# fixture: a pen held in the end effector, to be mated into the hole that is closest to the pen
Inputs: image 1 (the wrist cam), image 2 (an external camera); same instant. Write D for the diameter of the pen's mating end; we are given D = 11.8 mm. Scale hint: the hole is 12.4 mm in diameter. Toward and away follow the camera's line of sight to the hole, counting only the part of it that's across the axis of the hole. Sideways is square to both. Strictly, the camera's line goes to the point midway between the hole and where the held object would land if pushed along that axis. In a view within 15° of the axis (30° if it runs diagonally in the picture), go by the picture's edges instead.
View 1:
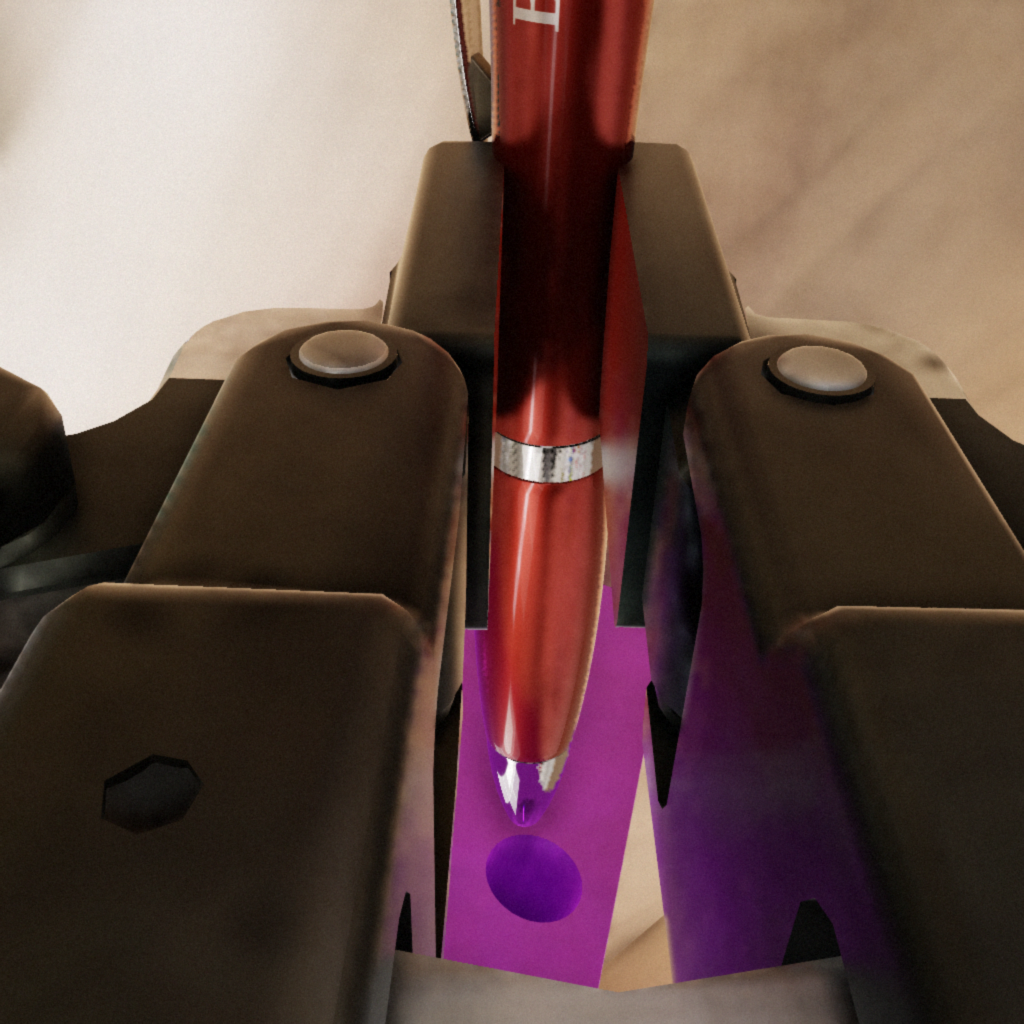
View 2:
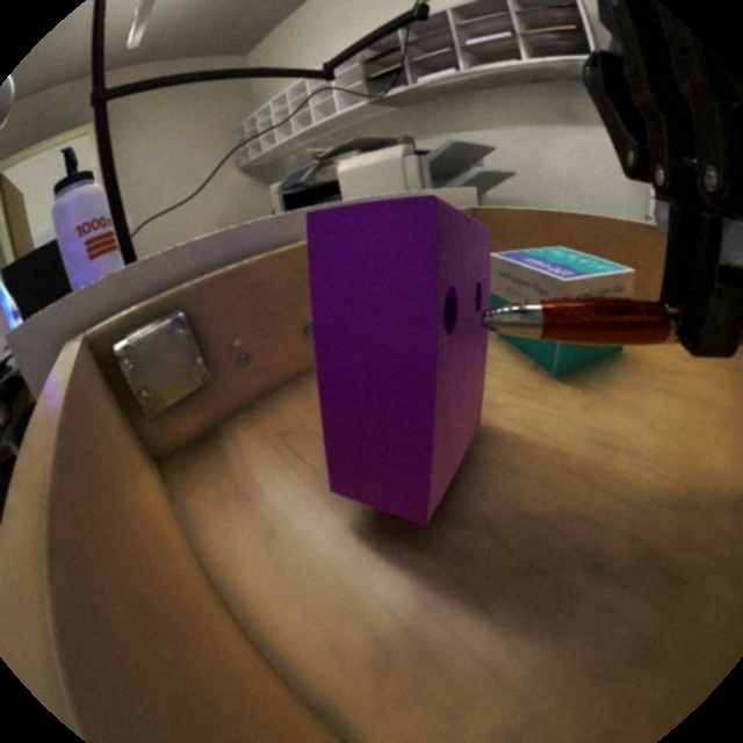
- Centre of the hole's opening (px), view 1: (534, 877)
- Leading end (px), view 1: (524, 815)
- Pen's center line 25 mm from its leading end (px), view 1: (534, 665)
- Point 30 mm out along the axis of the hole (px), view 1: (615, 712)
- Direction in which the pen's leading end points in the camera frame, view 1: [-0.04, 0.80, 0.59]
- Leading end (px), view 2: (481, 319)
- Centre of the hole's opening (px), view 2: (451, 310)
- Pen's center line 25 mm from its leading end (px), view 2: (574, 320)
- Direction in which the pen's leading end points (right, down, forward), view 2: [-0.96, 0.00, 0.29]
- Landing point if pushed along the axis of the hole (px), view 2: (455, 317)
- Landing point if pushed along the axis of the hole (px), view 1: (508, 850)
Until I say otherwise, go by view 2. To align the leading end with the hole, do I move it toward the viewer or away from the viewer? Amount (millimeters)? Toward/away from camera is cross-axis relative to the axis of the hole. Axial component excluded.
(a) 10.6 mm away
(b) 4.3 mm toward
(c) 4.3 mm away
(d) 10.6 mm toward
b
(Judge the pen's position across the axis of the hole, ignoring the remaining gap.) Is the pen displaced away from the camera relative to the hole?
Yes
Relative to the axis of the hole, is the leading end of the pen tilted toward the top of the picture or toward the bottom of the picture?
Down
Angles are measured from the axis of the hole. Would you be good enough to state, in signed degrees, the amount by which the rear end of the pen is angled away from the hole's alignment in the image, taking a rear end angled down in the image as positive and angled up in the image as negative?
-6°
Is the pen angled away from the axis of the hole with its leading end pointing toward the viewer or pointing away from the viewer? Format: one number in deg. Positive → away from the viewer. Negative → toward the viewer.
-13
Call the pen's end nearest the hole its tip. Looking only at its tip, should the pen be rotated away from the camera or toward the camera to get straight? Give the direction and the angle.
Away from the camera, 13°
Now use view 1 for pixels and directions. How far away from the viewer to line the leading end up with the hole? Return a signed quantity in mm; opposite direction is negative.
-1.7
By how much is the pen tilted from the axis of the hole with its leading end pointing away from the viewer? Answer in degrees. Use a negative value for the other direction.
5
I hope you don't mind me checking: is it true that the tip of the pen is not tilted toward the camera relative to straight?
Yes
